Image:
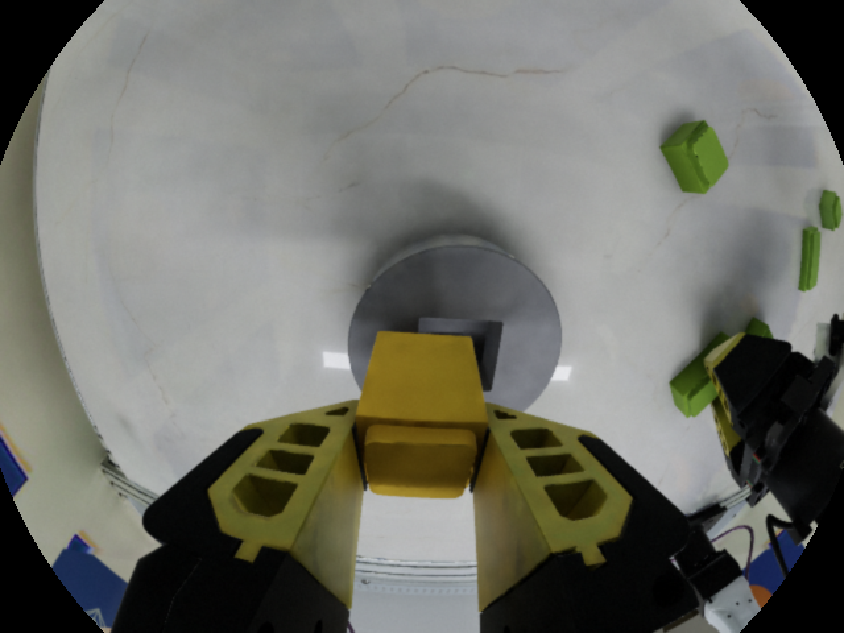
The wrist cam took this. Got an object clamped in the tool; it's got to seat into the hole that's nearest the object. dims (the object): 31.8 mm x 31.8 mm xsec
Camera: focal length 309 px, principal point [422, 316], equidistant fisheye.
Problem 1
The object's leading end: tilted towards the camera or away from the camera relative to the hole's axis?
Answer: Towards

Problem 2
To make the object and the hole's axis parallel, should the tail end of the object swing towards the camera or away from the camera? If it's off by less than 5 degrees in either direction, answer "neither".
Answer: Towards

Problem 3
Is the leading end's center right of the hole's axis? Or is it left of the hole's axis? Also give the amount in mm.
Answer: Left, 14.1 mm

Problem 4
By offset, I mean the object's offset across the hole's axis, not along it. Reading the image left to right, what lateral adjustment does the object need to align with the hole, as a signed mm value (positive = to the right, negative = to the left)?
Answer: +14.1 mm

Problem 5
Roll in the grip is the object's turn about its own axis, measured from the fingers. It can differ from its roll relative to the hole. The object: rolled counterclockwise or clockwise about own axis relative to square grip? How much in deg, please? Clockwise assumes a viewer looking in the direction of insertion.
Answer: Clockwise, 1.4 degrees

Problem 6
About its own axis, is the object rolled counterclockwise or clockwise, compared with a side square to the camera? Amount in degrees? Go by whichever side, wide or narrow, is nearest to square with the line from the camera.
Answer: Clockwise, 2.1 degrees

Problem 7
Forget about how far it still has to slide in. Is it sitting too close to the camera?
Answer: Yes

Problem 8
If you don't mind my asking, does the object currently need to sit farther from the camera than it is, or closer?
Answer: farther

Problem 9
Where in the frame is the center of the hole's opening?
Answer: [457, 357]

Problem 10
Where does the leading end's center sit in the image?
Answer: [422, 370]

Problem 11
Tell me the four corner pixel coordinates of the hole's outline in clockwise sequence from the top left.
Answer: [419, 317], [503, 321], [491, 391], [415, 388]

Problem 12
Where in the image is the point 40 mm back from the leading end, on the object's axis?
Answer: [418, 464]

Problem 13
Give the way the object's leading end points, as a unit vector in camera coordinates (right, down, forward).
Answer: [0.02, -0.48, 0.88]

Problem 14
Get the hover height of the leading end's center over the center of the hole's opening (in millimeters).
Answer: 15.3 mm

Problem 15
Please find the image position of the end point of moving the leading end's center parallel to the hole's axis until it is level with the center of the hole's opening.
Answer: [422, 350]
